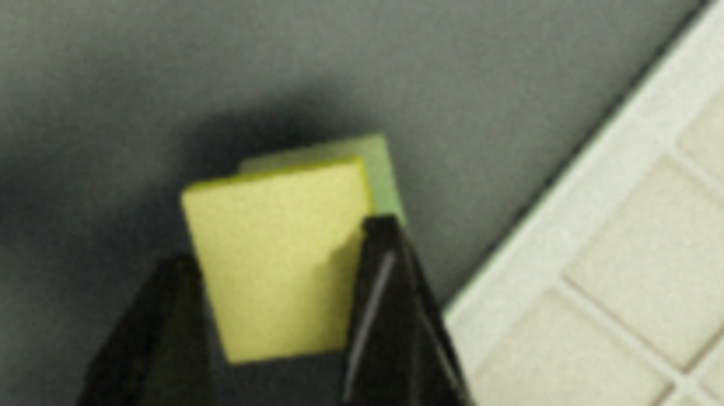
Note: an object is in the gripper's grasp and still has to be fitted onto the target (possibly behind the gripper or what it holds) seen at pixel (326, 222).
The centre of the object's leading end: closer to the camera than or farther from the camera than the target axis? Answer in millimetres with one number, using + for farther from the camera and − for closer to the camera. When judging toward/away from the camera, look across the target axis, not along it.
-5.9
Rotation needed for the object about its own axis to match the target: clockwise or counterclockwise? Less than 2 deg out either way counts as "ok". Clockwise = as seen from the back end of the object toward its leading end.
ok
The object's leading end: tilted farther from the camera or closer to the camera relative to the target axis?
Closer
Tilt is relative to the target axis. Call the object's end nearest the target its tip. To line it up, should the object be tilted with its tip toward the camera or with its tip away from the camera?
Tilt it 6° with its tip away from the camera.
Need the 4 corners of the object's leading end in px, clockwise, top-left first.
(186, 185), (361, 153), (406, 329), (234, 352)
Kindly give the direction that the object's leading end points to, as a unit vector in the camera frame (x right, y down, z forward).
[0.20, -0.16, 0.97]
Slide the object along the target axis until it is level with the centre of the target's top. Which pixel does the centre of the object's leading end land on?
(318, 186)
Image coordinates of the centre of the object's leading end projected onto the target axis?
(305, 300)
